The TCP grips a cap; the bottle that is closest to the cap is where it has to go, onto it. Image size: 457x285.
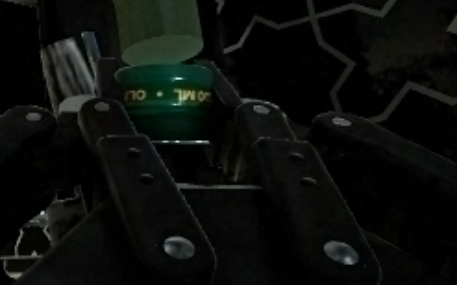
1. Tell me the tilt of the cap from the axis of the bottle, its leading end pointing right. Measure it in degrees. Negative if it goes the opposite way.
8
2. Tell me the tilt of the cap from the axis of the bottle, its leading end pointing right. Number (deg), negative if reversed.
8
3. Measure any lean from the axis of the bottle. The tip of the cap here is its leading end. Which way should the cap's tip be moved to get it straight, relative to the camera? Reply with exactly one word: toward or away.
away
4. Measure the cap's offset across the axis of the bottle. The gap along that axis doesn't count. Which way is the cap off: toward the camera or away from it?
Away from the camera, 6.8 mm.
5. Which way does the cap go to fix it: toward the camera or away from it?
Toward the camera, 6.8 mm.
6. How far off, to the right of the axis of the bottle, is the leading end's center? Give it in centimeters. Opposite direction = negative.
-0.08
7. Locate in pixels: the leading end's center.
(162, 71)
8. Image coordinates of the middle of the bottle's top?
(161, 52)
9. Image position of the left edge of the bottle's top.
(121, 59)
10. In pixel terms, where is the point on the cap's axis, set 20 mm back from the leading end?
(161, 133)
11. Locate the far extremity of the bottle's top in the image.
(163, 66)
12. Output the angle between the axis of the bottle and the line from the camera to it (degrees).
68°
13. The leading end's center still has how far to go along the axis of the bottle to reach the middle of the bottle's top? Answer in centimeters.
0.39 cm
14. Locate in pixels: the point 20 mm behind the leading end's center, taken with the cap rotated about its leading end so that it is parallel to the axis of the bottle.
(170, 131)
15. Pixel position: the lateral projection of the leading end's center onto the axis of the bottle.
(163, 63)
